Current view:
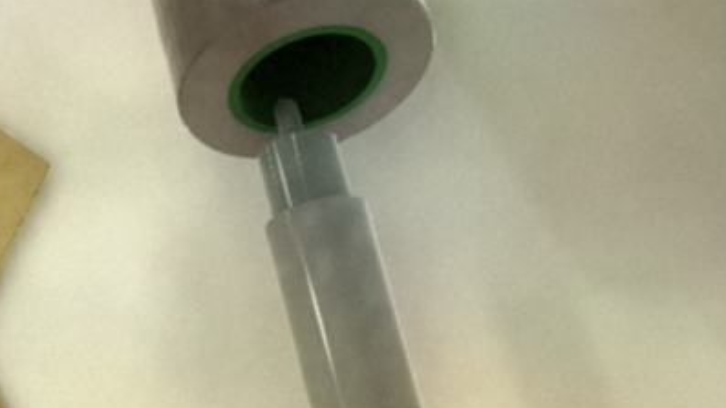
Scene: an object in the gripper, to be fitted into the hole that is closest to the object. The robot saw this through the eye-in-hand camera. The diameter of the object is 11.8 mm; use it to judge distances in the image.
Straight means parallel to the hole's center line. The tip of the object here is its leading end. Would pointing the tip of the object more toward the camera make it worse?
Yes
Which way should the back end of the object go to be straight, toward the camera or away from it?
Toward the camera, by 6°.
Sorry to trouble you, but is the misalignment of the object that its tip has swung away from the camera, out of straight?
No
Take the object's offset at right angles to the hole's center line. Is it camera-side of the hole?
Yes.
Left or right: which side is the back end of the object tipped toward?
Left
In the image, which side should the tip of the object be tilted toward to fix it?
Left
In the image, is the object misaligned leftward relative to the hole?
Yes
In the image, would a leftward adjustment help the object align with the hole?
No
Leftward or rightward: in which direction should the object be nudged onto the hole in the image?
Rightward
